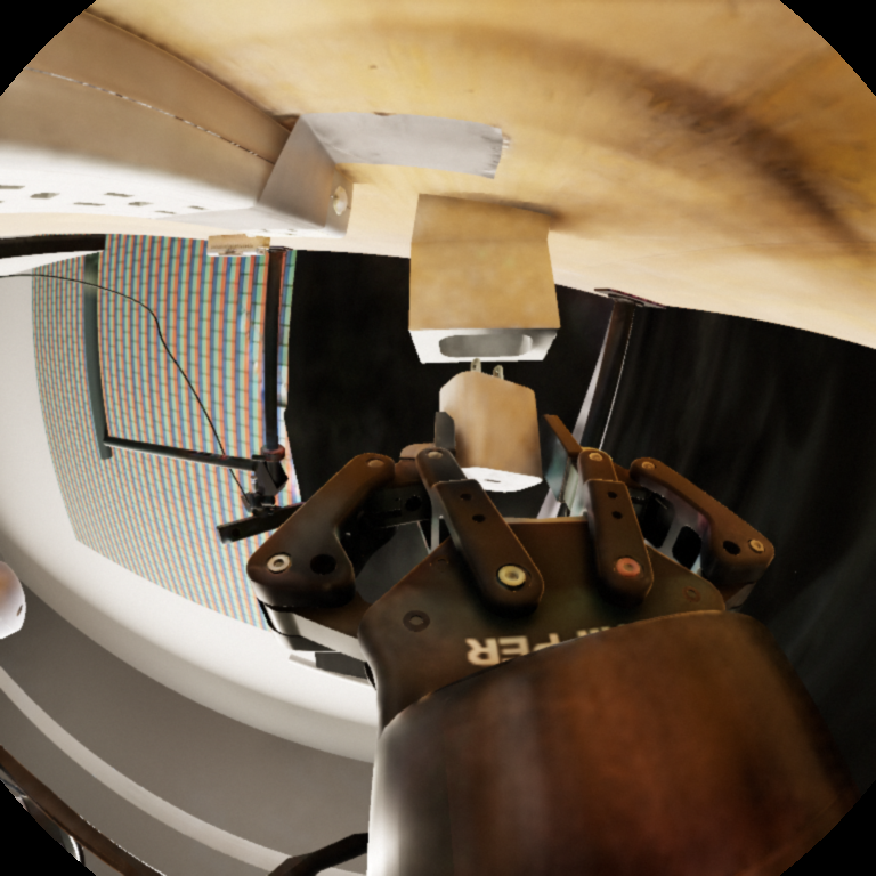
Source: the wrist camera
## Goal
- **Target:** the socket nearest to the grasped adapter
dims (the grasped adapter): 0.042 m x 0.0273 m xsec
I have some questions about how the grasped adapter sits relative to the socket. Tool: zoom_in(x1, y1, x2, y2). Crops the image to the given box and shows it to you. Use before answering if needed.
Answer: zoom_in(340, 240, 580, 480)
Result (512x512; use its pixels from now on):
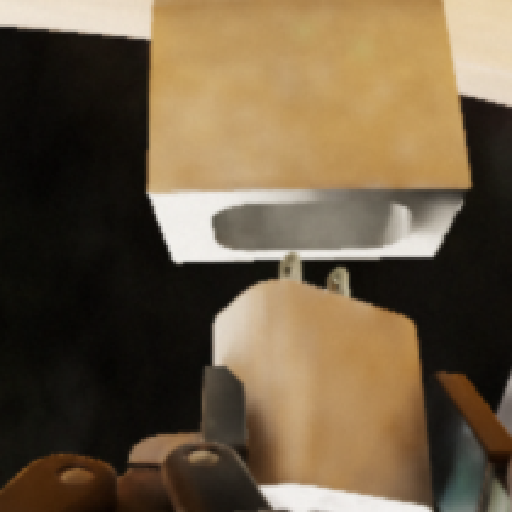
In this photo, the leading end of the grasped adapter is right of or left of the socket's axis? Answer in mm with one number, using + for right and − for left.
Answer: 0
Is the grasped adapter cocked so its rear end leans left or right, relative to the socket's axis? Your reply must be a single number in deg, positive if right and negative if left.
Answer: 0.6
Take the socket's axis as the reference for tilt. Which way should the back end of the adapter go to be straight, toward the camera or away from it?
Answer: Away from the camera, by 13.6°.
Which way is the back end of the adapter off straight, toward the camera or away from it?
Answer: Toward the camera, by 13.6°.
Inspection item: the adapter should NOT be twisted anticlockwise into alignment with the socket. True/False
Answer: False
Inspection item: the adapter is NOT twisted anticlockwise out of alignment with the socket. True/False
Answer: True
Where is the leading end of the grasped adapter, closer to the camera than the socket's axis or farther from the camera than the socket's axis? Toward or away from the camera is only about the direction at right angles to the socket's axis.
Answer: farther
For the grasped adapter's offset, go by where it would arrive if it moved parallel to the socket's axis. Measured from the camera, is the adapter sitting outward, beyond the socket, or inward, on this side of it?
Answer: Outward
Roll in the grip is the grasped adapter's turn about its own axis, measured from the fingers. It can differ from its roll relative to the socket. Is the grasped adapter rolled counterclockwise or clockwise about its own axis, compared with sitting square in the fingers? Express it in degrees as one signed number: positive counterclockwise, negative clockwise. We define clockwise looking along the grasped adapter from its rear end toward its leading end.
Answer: -26.4
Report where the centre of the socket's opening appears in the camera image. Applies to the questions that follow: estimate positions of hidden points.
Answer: [311, 227]
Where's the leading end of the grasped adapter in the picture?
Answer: [313, 263]
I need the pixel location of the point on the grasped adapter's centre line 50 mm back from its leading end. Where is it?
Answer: [323, 477]
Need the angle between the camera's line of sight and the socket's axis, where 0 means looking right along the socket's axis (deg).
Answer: 68.0°
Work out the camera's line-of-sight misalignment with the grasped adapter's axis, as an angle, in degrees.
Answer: 56.9°
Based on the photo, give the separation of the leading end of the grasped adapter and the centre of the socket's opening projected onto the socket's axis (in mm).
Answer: 6 mm
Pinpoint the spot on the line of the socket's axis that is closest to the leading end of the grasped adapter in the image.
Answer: [312, 253]
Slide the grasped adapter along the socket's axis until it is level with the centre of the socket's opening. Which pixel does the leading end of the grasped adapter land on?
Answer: [312, 238]
